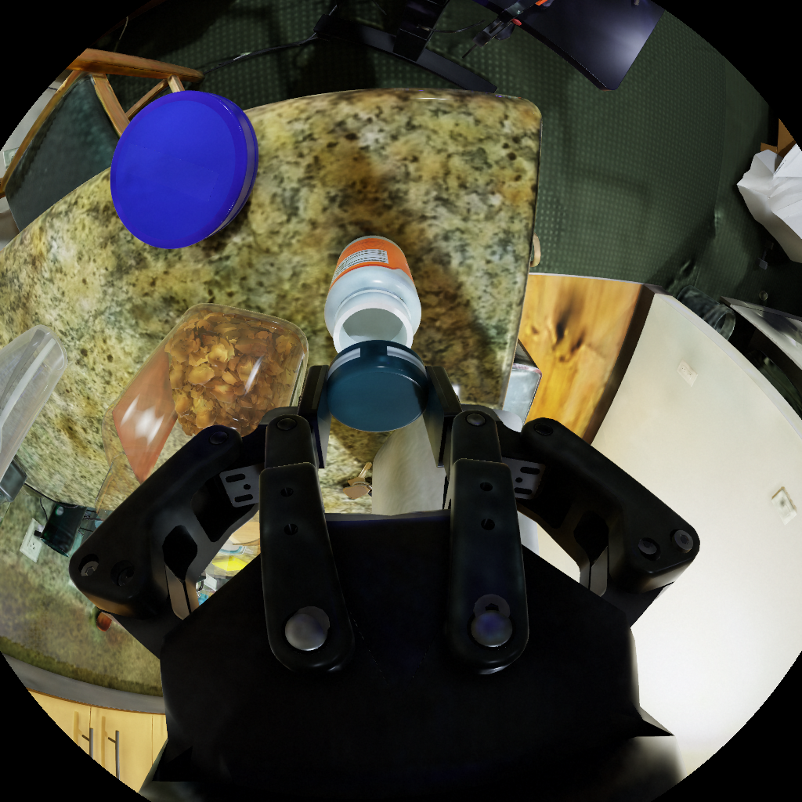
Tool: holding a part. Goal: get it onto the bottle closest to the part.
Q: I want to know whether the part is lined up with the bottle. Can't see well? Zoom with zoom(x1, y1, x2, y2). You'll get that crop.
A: zoom(300, 250, 500, 450)
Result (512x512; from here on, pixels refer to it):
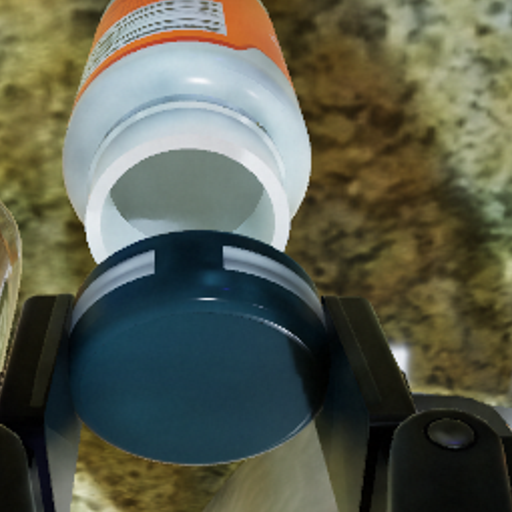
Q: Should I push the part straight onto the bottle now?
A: Not yet. Swing the part's back end 9° nearer to the camera, pivoting on its leading end. Shift the part 1.1 mm to the left and 2.3 mm nearer to the camera. Then slide it straight on.
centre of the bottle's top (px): [187, 227]
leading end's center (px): [197, 324]
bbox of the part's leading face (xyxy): [71, 227, 322, 401]
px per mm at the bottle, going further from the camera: 4.8
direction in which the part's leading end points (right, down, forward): [-0.07, -0.78, 0.63]
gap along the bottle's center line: 25.5 mm
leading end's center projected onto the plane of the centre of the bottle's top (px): [194, 238]
